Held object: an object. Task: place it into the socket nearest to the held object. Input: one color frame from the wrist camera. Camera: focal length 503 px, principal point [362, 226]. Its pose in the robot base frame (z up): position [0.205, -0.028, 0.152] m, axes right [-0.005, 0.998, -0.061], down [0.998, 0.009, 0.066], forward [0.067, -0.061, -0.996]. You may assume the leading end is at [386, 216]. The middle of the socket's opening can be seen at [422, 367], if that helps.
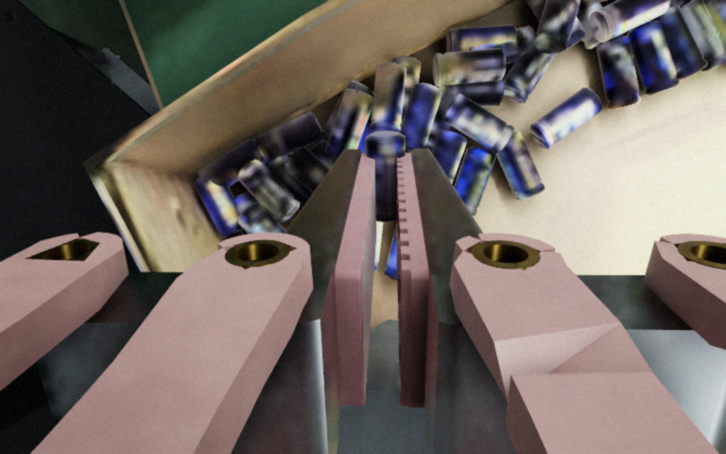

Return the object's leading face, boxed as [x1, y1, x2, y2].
[368, 210, 405, 223]

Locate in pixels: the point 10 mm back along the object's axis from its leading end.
[386, 173]

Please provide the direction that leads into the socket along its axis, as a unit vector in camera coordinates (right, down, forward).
[0.02, 1.00, 0.07]

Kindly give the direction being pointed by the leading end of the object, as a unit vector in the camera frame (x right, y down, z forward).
[0.04, 0.92, 0.38]

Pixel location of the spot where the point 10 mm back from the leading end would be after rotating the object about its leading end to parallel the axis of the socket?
[386, 171]

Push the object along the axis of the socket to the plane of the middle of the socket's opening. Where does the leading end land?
[389, 360]

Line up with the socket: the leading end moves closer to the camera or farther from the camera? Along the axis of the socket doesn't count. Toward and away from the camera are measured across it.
Closer

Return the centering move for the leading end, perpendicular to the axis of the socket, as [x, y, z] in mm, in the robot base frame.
[-0.2, 7.2, 4.7]

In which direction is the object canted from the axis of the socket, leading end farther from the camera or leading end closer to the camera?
Farther

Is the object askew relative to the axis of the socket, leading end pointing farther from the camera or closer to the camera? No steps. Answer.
Farther

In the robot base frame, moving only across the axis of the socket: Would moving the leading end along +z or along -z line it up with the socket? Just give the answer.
+z

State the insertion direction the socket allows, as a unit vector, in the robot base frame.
[1.00, 0.02, 0.00]
